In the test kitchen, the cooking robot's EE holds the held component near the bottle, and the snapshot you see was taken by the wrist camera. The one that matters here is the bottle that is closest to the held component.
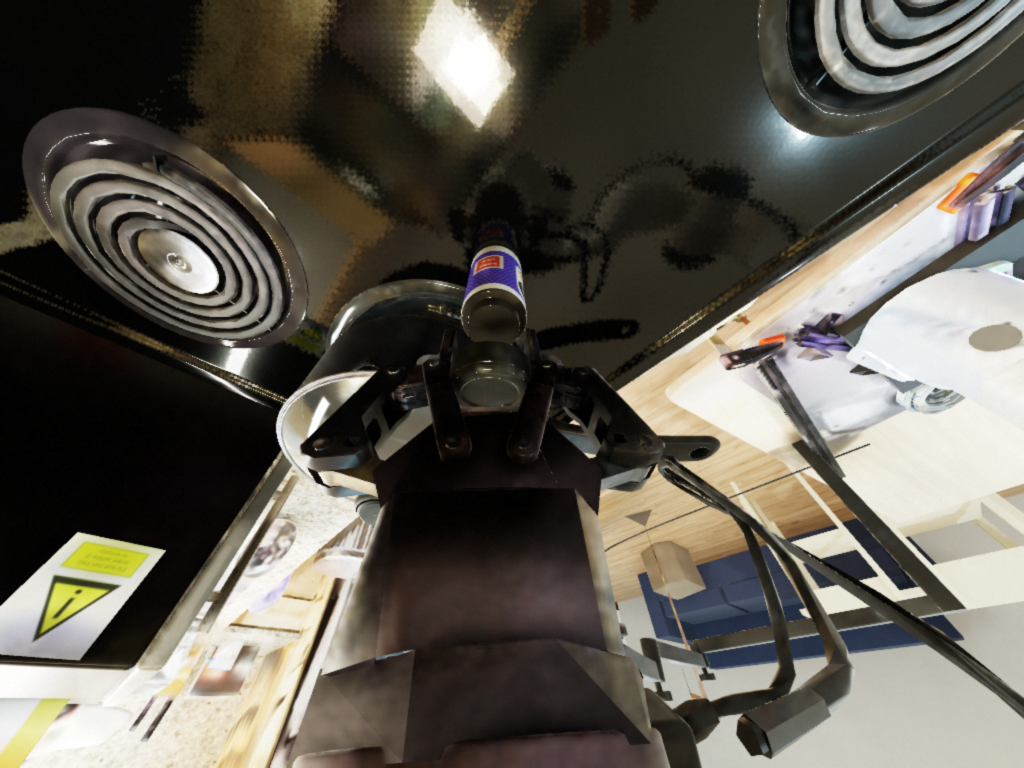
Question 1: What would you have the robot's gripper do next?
Swing the held component's back end 15.2° closer to the camera, pivoting on its leading end. Shift the held component 0.6 mm right and 2.1 mm closer to the camera. Then slide it straight on.
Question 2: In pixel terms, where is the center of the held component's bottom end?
(491, 366)
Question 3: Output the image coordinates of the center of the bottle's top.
(493, 329)
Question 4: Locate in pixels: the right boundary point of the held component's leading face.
(530, 368)
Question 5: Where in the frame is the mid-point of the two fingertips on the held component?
(491, 340)
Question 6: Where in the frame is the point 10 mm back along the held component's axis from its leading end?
(490, 381)
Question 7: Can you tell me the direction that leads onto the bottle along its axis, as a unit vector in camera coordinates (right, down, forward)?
[-0.03, -0.65, 0.76]
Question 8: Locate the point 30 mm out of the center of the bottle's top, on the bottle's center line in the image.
(492, 355)
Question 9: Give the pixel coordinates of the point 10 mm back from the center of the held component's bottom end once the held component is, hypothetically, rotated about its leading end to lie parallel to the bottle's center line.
(490, 378)
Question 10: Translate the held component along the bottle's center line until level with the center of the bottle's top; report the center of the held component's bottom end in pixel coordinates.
(492, 331)
